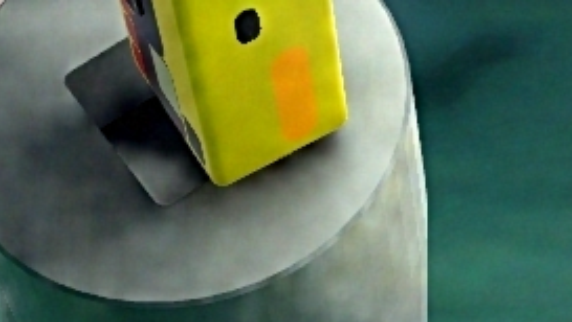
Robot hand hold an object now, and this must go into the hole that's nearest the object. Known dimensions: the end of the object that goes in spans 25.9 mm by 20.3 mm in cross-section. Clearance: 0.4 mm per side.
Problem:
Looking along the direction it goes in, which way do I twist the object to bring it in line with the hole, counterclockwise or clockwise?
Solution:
Twist it 5° counterclockwise.

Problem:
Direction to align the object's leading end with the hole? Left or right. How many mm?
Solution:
Left, 9 mm

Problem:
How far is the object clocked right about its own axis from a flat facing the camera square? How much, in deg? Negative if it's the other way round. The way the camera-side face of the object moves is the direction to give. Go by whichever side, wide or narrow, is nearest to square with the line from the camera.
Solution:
19

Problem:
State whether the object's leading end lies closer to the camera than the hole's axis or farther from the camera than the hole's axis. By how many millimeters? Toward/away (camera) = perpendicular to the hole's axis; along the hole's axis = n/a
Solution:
Closer, 3 mm
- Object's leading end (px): (240, 94)
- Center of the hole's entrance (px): (175, 102)
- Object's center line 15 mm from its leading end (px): (227, 28)
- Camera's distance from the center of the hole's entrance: 34.5 cm
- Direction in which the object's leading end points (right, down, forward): [0.15, 0.48, 0.87]
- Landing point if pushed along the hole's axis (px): (242, 100)
